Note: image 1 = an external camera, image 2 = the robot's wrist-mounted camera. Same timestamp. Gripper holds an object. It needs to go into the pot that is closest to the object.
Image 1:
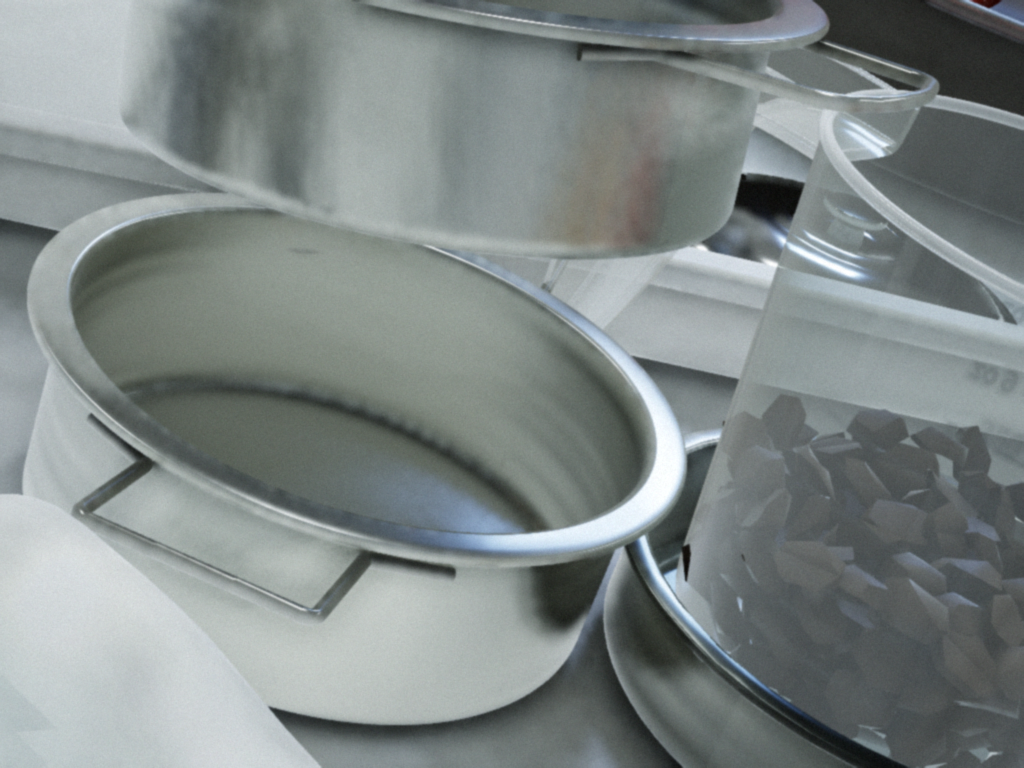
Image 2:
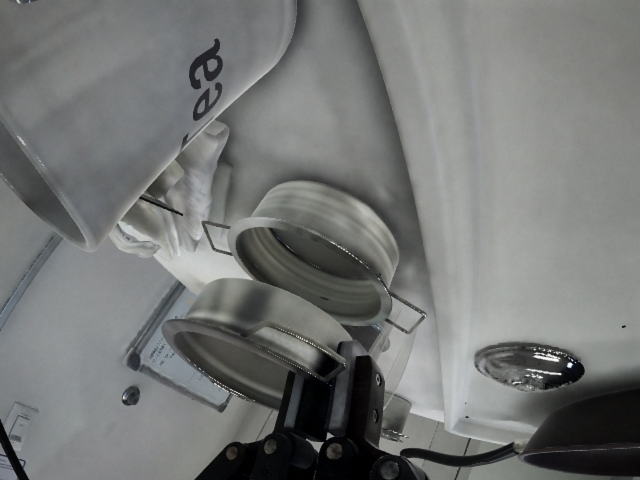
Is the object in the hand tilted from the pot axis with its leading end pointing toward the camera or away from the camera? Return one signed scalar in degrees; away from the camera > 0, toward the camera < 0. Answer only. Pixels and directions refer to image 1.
-6
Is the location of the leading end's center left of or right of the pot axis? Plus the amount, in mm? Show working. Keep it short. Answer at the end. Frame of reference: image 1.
Leading end at (427,159), pot at (370,352)
Gap along the axis ≈ 31.3 mm
Pushed straight in, it lands at (363,351)
Its miss has a component of 7.4 px left
Scale that way ≈ 6.92 px/mm
Offset = 7.4 / 6.92 = 1.1 mm
Final answer: left, 1.1 mm
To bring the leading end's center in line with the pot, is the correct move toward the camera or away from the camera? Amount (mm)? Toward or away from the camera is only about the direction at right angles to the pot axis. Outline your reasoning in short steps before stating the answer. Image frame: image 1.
Image 1: leading end at (427,159), pot at (370,352)
Image 2: leading end at (276,330), pot at (304,281)
Let g be the gap along the axis, d the offset away from image 1's camera, and s the offset to the right in image 1
s ≈ -1.1 mm
In image 1 it looks 27.7 mm out along the axis: 0.89 g + 0.45 d = 27.7
In image 2 it looks -0.8 mm across the axis (right is positive): 0.93 d + 0.37 s = -0.8
Solving: g = 31.3 mm, d = -0.4 mm
Final answer: away, 0.4 mm
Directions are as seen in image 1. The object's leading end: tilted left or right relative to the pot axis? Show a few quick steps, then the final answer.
Leading end at (427,159)
20 mm back along its center line: (452,16)
If it were straight, that would be at (471,26)
The difference has a component of 21.3 px left
At about 7.5 px/mm, that's 21.3 / 7.5 = 2.8 mm
Its back end leans asin(2.8 / 20) = 8° that way, so its leading end points right
Final answer: right
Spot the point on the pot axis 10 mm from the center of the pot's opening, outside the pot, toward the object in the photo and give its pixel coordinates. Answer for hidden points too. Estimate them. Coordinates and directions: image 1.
(390,293)
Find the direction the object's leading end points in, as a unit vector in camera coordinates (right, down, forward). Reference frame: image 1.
[-0.18, 0.92, 0.35]
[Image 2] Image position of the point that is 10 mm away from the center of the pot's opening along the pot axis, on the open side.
(296,296)
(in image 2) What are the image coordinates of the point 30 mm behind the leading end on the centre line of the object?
(252,382)
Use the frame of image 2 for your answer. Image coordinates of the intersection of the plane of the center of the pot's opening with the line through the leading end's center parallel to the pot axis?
(303,280)
